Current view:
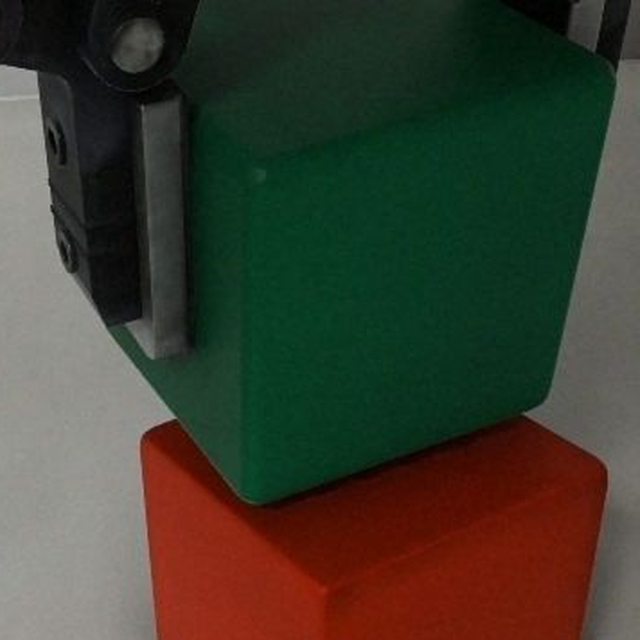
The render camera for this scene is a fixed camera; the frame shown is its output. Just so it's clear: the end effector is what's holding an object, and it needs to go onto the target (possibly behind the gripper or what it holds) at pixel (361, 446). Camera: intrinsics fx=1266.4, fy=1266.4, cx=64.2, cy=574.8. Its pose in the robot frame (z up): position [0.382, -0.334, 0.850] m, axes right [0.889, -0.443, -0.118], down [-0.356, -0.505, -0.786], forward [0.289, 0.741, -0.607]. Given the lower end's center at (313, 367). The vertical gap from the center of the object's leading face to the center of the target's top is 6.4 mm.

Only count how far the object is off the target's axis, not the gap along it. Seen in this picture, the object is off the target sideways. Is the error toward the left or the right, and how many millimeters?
Toward the left, 7.3 mm
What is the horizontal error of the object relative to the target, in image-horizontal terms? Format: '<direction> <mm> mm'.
left 7.3 mm
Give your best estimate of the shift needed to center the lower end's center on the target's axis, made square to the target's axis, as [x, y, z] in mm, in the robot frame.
[-1.6, -14.4, 0.0]
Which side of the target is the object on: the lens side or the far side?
the far side
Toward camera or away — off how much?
12.5 mm away from the camera.
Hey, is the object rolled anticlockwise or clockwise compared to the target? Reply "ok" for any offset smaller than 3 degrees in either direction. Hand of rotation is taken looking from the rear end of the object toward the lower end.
clockwise
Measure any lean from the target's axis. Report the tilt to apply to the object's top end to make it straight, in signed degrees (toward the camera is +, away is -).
-7°
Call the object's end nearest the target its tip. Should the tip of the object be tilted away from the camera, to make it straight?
No
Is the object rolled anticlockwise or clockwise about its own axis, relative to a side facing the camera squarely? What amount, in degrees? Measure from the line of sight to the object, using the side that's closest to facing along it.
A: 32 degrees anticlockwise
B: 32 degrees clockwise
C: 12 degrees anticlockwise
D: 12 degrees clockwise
A
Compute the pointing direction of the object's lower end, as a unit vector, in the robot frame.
[0.03, 0.13, -0.99]
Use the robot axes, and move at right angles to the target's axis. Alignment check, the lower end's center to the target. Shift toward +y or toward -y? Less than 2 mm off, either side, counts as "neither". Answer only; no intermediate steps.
-y
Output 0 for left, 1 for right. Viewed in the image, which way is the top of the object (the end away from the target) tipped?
1
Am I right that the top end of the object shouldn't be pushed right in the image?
Yes
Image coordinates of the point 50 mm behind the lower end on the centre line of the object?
(332, 39)
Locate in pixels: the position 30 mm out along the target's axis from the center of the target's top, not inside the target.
(367, 255)
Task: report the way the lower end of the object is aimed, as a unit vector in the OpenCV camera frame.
[0.09, 0.70, 0.70]
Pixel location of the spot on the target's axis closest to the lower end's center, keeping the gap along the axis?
(362, 408)
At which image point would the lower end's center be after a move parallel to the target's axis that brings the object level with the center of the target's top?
(313, 403)
